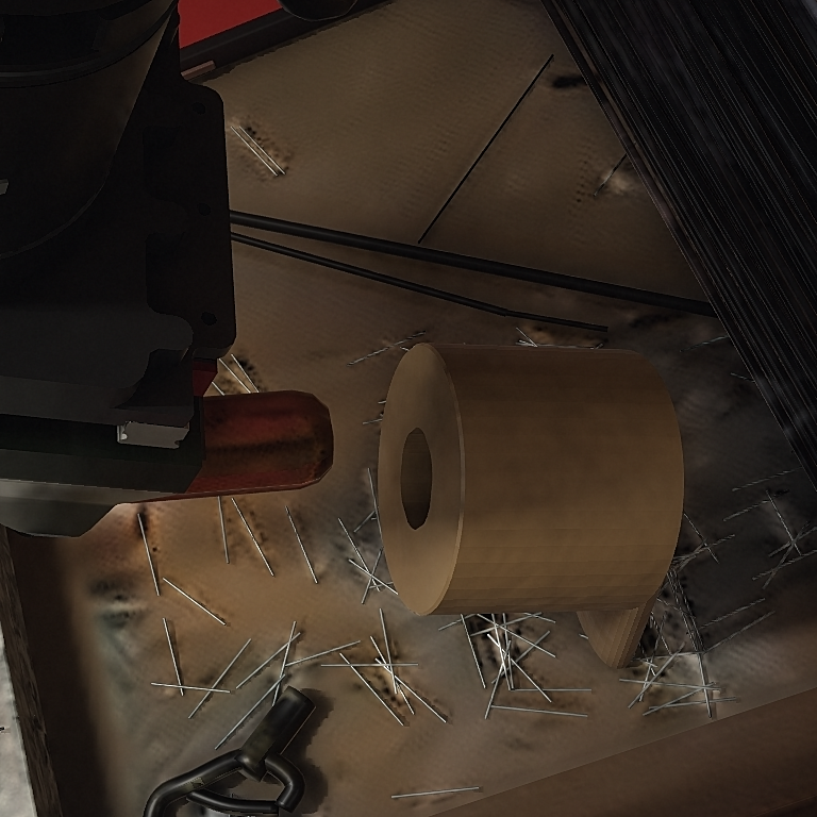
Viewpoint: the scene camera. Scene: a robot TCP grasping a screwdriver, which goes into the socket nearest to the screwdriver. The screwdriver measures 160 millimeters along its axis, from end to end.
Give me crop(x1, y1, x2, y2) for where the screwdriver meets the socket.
crop(150, 250, 550, 650)
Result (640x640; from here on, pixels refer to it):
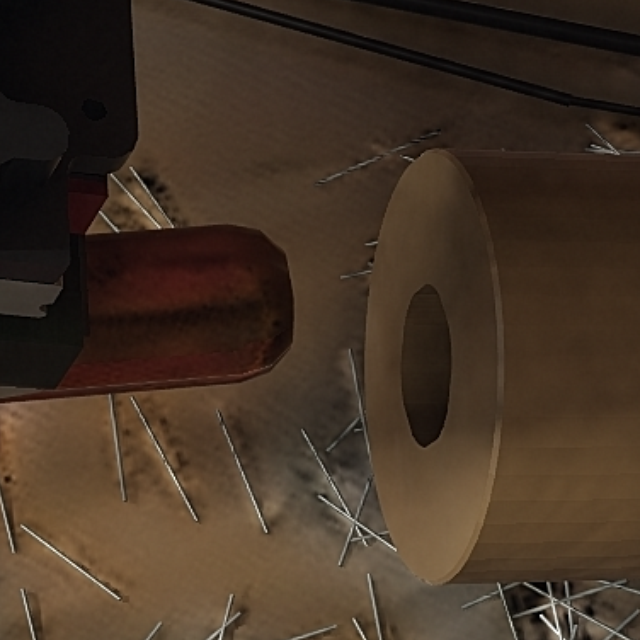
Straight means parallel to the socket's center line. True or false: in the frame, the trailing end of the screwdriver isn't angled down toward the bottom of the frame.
False
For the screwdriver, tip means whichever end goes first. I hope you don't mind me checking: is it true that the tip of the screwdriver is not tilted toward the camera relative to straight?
No
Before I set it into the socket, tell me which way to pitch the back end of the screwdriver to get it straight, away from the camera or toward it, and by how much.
Toward the camera by 9°
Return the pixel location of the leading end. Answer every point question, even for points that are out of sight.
[294, 298]
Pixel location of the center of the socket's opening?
[425, 365]
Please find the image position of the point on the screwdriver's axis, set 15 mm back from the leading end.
[179, 307]
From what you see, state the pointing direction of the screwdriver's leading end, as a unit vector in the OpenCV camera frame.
[0.98, -0.08, 0.16]
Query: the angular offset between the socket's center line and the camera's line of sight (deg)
72
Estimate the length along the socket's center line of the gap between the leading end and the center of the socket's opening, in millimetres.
17.5
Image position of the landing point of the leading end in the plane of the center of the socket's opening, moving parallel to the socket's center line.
[421, 300]
